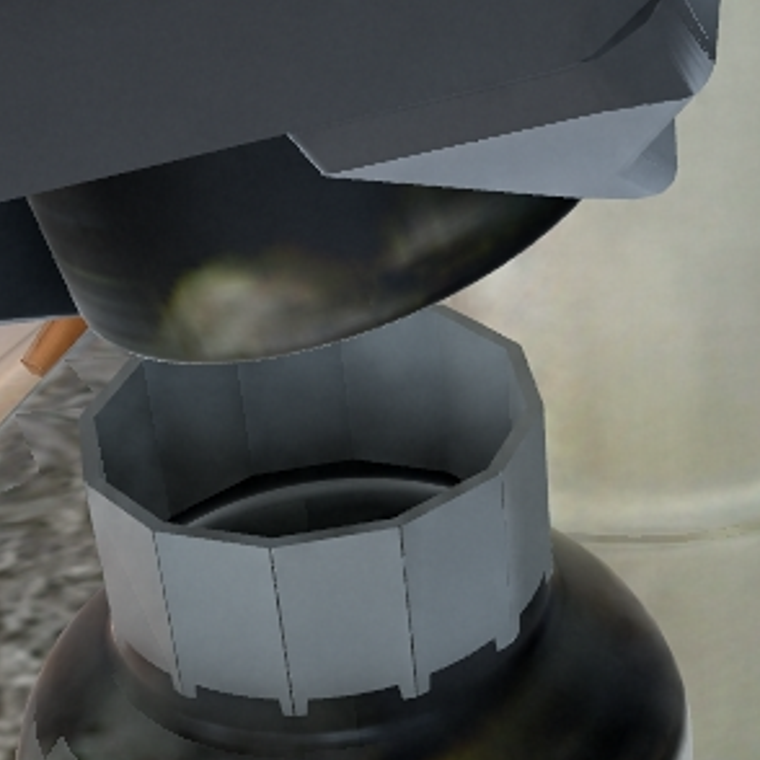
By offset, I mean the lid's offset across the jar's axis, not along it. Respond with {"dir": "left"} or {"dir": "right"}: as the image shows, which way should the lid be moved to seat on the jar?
{"dir": "left"}
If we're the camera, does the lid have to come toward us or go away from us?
away from us
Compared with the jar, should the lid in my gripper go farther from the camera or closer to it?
It should go farther from the camera.
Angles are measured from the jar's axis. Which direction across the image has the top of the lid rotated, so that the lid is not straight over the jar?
Left
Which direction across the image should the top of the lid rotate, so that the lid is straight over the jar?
Right
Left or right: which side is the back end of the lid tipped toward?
Left
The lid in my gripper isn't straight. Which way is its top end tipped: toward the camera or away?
Away from the camera.
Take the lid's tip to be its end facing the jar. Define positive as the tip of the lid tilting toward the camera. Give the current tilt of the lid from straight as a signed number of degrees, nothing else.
2
